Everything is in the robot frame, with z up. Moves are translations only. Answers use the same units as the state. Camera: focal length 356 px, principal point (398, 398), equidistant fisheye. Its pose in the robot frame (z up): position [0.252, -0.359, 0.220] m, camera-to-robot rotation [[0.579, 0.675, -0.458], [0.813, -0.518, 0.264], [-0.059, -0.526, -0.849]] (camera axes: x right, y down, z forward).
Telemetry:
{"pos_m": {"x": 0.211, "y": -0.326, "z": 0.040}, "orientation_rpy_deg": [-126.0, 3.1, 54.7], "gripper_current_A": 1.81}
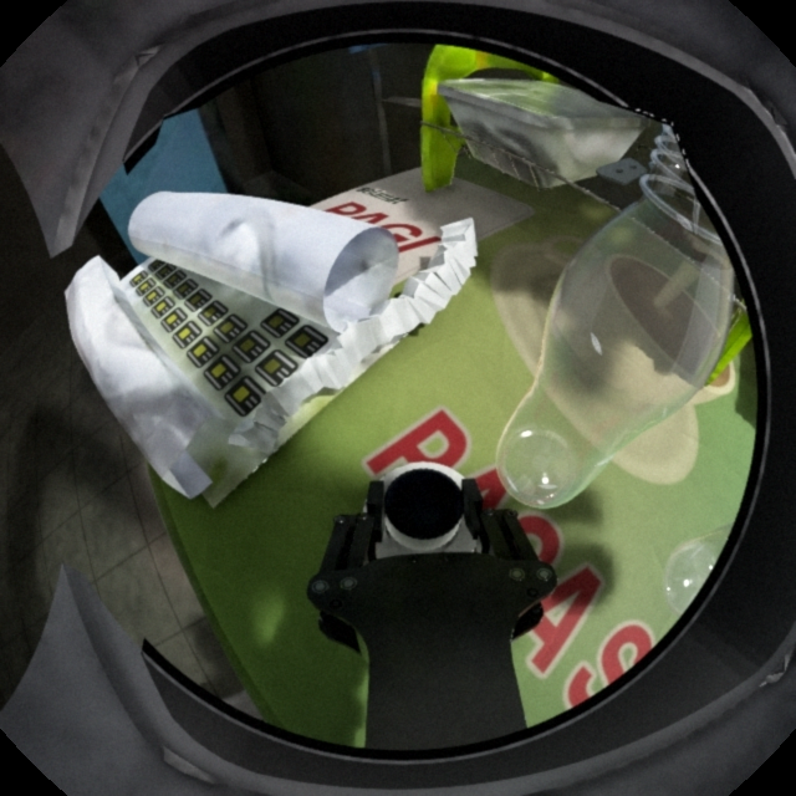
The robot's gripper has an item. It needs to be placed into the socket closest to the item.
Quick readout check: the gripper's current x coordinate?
0.211 m
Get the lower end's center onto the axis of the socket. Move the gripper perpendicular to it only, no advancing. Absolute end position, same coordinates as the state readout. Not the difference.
{"x": 0.210, "y": -0.325, "z": 0.040}
